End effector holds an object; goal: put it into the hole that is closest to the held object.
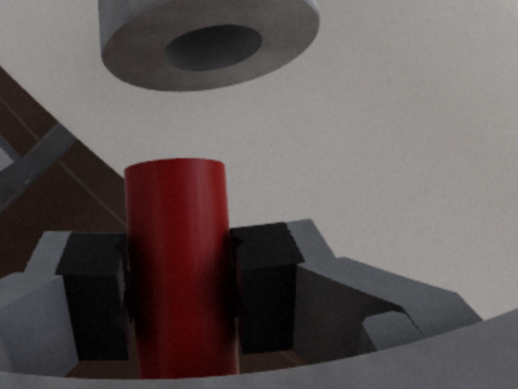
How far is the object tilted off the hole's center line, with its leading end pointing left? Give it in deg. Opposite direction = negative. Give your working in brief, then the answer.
Leading end at [174, 170]
30 mm back along its center line: [185, 328]
If it were straight, that would be at [198, 327]
The difference has a component of 12.9 px left
At about 5.74 px/mm, that's 12.9 / 5.74 = 2.2 mm
Its tail end leans asin(2.2 / 30) = 4° that way, so its leading end points right
Answer: -4
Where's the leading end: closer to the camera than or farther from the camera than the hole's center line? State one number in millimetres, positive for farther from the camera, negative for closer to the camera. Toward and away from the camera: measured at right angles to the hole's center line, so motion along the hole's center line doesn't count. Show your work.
Leading end at [174, 170], hole at [213, 49]
Gap along the axis ≈ 24.1 mm
Pushed straight in, it lands at [159, 55]
Its miss has a component of 2.2 px closer to the camera
Scale that way ≈ 2.07 px/mm
Offset = 2.2 / 2.07 = 1.1 mm
Answer: -1.1
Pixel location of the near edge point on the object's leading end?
[169, 158]
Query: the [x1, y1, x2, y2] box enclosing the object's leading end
[123, 158, 225, 180]
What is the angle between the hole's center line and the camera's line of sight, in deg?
65°
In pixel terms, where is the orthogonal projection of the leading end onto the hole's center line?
[233, 162]
